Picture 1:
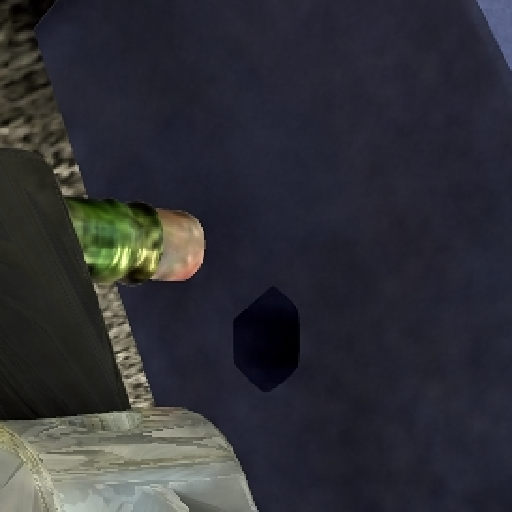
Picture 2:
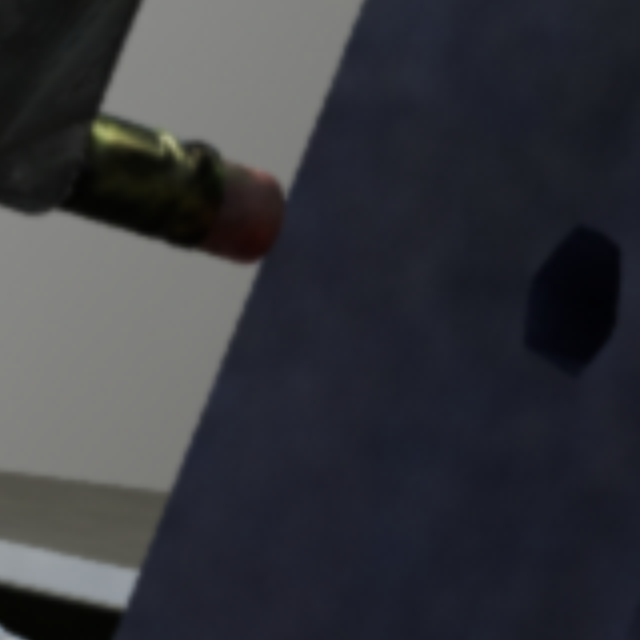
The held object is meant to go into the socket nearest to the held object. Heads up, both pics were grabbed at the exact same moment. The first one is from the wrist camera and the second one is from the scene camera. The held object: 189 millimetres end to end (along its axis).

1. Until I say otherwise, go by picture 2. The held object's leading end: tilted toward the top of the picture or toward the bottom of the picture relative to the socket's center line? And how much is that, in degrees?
0°

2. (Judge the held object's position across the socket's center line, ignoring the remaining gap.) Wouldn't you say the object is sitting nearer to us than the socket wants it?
No

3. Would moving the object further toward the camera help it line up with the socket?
Yes
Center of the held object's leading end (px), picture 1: [186, 246]
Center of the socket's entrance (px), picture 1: [265, 336]
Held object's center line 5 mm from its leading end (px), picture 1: [142, 243]
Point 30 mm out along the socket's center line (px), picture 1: [10, 329]
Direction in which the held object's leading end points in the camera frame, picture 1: [0.79, 0.06, 0.61]
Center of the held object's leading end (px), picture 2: [262, 221]
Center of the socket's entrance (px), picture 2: [572, 306]
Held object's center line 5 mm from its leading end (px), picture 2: [198, 201]
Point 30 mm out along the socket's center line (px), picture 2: [191, 188]
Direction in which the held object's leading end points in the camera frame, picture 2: [0.79, 0.20, 0.58]
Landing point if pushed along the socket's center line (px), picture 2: [474, 287]
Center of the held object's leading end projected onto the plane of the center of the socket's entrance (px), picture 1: [327, 256]

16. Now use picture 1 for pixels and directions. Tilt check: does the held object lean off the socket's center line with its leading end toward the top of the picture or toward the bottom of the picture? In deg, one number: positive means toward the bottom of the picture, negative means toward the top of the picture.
0
